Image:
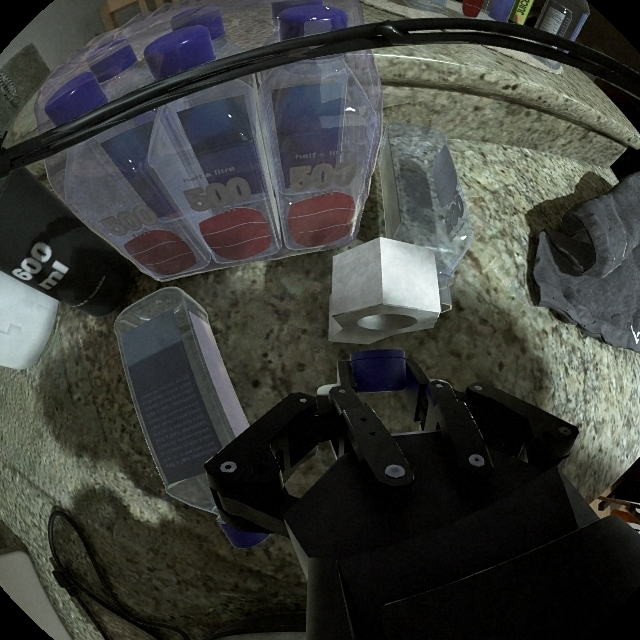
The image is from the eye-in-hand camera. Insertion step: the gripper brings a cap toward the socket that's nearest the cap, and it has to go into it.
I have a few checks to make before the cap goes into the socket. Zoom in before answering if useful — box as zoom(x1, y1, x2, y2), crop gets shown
zoom(300, 290, 440, 430)
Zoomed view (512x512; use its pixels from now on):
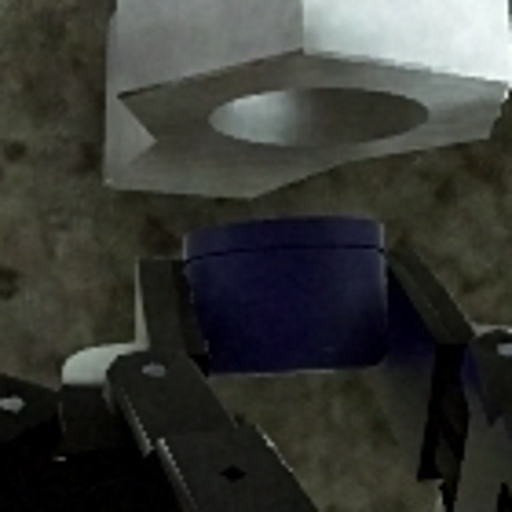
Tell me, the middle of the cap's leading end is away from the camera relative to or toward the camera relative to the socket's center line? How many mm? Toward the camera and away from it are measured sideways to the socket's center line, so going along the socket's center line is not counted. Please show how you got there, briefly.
Leading end at (282, 233), socket at (319, 119)
Gap along the axis ≈ 15.7 mm
Pushed straight in, it lands at (282, 136)
Its miss has a component of 16.2 px away from the camera
Scale that way ≈ 1.6 px/mm
Offset = 16.2 / 1.6 = 10.1 mm
Answer: 10.1 mm away
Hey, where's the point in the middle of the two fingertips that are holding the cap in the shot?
(275, 302)
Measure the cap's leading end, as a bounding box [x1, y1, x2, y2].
[183, 216, 382, 247]
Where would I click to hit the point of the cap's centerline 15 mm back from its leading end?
(287, 328)
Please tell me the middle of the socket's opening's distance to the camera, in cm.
15.9 cm
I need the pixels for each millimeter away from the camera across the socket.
1.7
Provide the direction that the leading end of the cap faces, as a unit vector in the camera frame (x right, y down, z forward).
[-0.02, -0.96, 0.26]
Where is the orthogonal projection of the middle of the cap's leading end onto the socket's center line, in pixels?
(321, 222)
